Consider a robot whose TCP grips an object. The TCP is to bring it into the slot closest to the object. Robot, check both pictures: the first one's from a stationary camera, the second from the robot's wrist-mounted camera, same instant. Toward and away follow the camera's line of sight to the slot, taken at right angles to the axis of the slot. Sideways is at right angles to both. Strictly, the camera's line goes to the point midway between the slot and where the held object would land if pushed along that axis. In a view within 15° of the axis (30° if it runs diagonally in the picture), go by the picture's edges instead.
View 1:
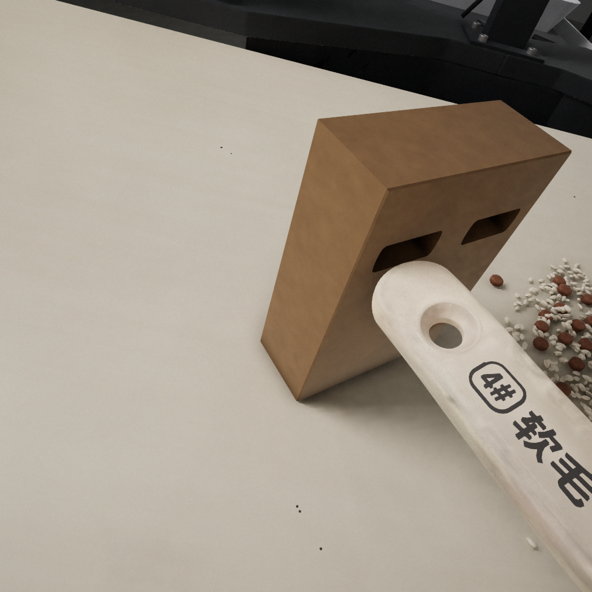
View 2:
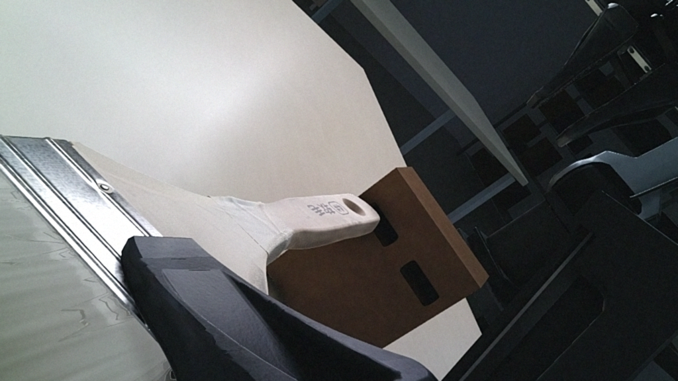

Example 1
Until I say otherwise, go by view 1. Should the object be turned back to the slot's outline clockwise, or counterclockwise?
clockwise

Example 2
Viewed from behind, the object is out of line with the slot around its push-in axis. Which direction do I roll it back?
Clockwise

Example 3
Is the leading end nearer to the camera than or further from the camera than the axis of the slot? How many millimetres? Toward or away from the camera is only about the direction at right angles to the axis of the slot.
6.4 mm nearer

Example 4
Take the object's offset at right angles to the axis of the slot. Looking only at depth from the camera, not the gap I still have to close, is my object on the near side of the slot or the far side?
It's on the near side.

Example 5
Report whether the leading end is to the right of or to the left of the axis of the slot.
Left

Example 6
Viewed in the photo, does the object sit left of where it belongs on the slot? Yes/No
Yes

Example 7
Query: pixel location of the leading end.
x=392, y=273

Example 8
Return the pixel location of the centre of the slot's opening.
x=407, y=251

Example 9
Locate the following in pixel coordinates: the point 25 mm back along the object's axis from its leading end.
x=449, y=340

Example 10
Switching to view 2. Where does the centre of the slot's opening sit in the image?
x=379, y=224

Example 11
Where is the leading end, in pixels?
x=364, y=211

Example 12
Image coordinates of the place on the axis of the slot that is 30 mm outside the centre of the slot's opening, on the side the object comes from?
x=359, y=230

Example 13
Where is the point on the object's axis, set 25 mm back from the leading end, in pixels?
x=347, y=215

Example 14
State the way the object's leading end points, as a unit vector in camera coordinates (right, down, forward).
[0.40, -0.03, 0.92]

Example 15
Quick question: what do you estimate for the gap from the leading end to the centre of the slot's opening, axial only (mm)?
5.2

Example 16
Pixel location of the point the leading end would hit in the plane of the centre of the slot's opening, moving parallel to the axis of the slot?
x=368, y=211

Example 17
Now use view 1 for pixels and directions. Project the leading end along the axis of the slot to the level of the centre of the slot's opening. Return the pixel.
x=381, y=261

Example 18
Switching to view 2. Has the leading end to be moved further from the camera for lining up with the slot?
No
